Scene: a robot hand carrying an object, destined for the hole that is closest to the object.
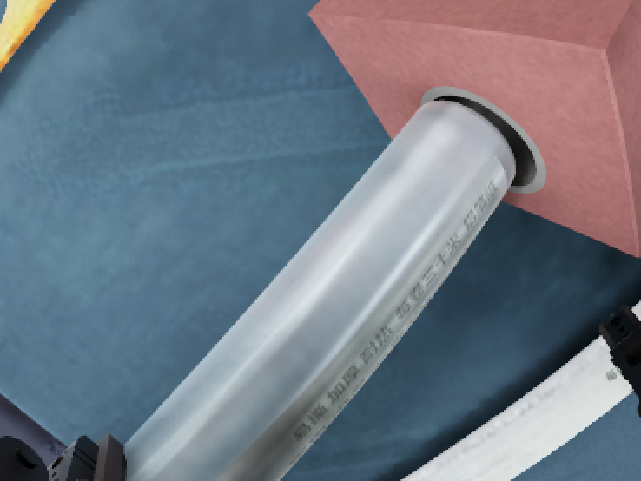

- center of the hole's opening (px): (482, 142)
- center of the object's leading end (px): (467, 142)
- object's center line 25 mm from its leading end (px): (426, 197)
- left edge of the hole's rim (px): (431, 103)
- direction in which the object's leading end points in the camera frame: [0.67, -0.72, 0.17]
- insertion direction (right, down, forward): [0.66, -0.75, 0.06]
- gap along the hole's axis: 3.0 mm
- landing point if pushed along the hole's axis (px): (472, 136)
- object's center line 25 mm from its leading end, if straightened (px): (424, 200)
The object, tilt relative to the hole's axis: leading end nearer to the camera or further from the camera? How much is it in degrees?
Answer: further, 7°
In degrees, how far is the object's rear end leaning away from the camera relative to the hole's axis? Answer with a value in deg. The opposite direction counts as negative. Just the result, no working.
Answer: -7
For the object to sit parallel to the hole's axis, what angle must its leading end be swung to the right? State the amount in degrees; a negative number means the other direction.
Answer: 0
